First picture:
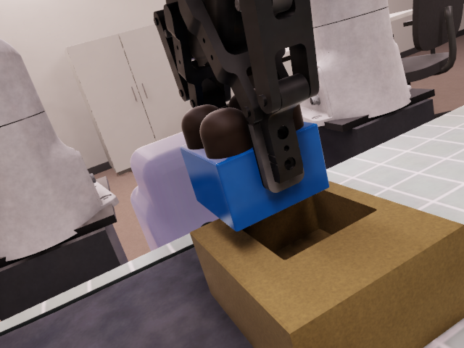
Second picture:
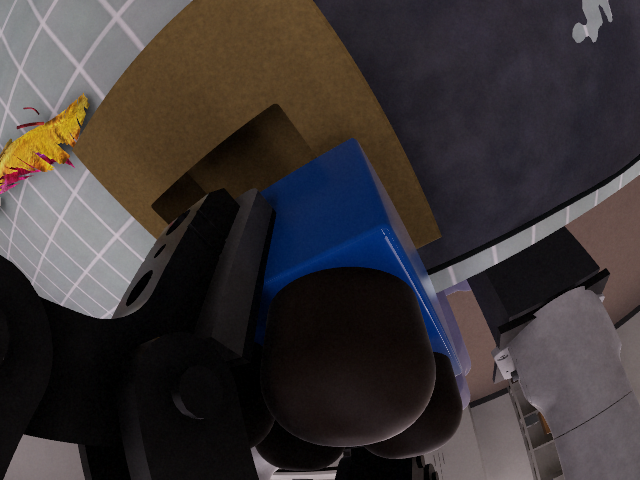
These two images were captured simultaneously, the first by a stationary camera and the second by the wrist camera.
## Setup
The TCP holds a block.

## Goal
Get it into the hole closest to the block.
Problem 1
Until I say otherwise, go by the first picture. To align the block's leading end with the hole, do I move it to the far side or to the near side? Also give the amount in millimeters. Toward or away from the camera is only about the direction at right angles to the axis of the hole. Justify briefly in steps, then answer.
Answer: The first picture: leading end at (258, 194), hole at (299, 216)
The second picture: leading end at (316, 264), hole at (259, 223)
Let g be the gap along the axis, d the offset away from the first picture's camera, and s the offset to the right in the first picture
s ≈ -20.5 mm
In the first picture it looks 18.4 mm out along the axis: 0.89 g + 0.46 d + 0.02 s = 18.4
In the second picture it looks 21.1 mm across the axis (right is positive): 0.43 d - 0.9 s = 21.1
Solving: g = 17.9 mm, d = 6.2 mm
Final answer: Near side, 6.2 mm
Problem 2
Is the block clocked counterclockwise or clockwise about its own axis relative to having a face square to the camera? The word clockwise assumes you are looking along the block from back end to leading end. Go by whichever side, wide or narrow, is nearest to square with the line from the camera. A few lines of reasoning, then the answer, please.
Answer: Across its leading end, its midline runs from (214, 214) to (299, 175)
Square to the camera, that would run from (210, 207) to (307, 181)
So it's rolled about 23° counterclockwise
Final answer: Counterclockwise
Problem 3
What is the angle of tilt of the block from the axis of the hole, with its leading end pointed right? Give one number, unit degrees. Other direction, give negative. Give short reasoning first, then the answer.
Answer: Leading end at (258, 194)
50 mm back along its center line: (237, 116)
If it were straight, that would be at (237, 116)
The difference has a component of 0.7 px right
At about 1.76 px/mm, that's 0.7 / 1.76 = 0.4 mm
Its back end leans asin(0.4 / 50) = 0° that way
Final answer: 0
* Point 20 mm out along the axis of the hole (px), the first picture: (292, 187)
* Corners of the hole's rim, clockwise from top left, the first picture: (231, 222), (309, 184), (378, 209), (284, 260)
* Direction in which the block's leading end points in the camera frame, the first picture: [0.26, 0.91, 0.34]
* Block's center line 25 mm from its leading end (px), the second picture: (316, 328)
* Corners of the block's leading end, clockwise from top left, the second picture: (186, 241), (354, 135), (431, 281), (294, 335)
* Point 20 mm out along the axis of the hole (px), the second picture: (250, 259)
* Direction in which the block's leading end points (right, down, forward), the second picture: [-0.01, -0.62, 0.79]
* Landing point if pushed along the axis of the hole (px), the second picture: (315, 230)
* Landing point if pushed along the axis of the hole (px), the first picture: (265, 219)
